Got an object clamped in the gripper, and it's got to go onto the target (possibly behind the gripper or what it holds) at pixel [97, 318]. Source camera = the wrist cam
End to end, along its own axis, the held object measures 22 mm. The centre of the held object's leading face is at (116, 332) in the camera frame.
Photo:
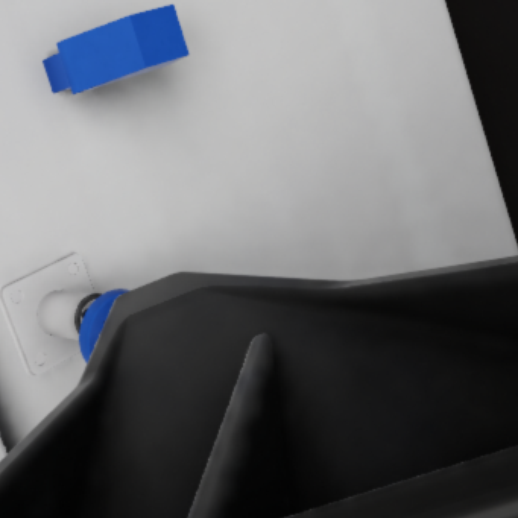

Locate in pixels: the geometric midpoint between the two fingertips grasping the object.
(172, 321)

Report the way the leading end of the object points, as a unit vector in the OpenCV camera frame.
[-0.55, -0.04, 0.83]

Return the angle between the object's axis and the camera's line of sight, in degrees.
34

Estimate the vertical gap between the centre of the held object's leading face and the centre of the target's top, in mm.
4.2

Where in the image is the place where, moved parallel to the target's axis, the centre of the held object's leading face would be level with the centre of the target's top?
(103, 330)

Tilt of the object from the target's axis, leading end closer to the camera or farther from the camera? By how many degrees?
3° closer

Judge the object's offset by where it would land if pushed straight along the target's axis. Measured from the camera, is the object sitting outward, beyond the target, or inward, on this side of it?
Outward

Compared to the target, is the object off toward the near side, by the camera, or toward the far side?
Toward the far side, 1.4 mm.

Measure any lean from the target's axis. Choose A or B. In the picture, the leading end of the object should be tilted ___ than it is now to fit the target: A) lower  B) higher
A
